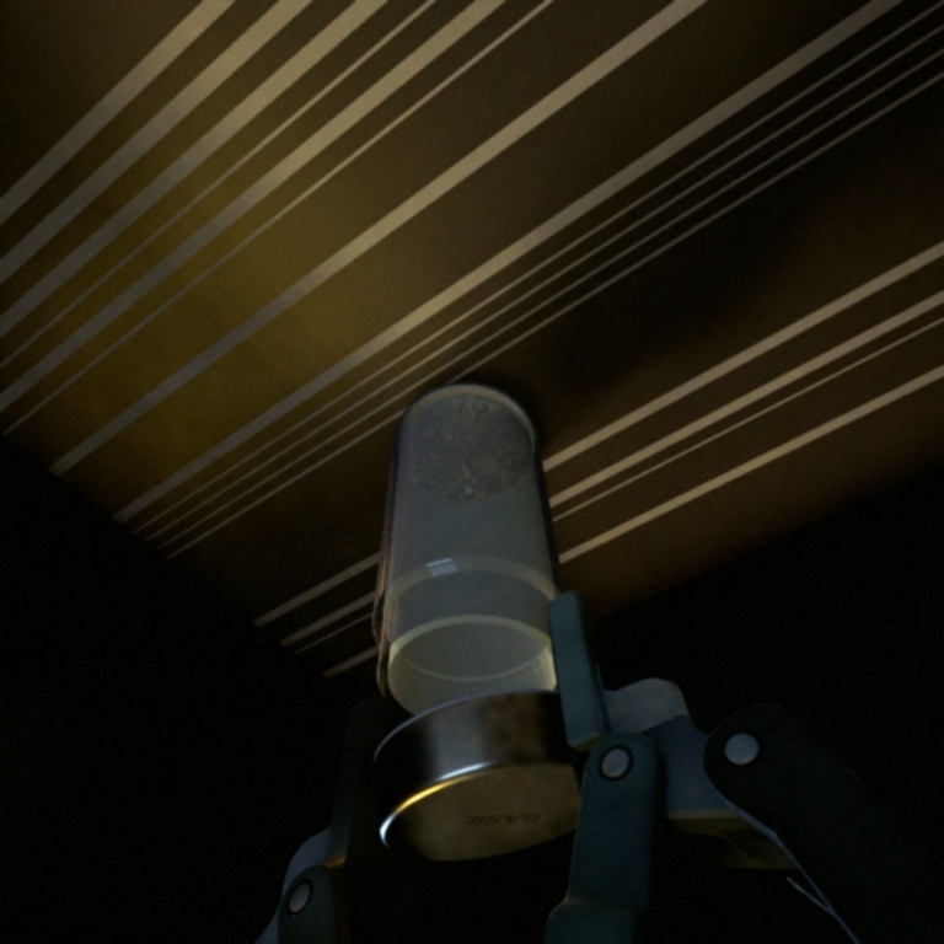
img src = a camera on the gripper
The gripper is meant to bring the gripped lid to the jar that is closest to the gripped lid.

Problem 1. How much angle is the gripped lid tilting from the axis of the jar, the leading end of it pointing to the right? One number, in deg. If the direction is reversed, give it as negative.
-9

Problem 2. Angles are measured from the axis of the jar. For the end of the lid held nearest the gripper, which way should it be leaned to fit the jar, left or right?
left

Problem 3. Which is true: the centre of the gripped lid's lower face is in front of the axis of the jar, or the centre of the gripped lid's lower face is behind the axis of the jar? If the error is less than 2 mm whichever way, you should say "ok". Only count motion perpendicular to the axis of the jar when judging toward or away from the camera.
Behind

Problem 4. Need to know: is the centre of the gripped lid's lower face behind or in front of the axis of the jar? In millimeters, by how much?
4.7 mm behind

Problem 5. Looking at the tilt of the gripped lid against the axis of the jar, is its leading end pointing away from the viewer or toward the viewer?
Toward

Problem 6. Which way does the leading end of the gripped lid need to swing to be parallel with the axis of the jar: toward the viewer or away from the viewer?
Away
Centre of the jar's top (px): [471, 633]
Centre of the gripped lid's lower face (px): [486, 745]
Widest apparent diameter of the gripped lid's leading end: 227 px
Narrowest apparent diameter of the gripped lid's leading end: 96 px
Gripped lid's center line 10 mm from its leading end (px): [496, 797]
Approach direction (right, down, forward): [-0.02, -0.60, 0.80]
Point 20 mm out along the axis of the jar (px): [473, 712]
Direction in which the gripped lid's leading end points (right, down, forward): [-0.18, -0.70, 0.69]
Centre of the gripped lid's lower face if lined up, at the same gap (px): [474, 732]
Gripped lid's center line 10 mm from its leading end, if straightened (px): [488, 794]
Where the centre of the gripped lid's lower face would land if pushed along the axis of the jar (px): [482, 646]
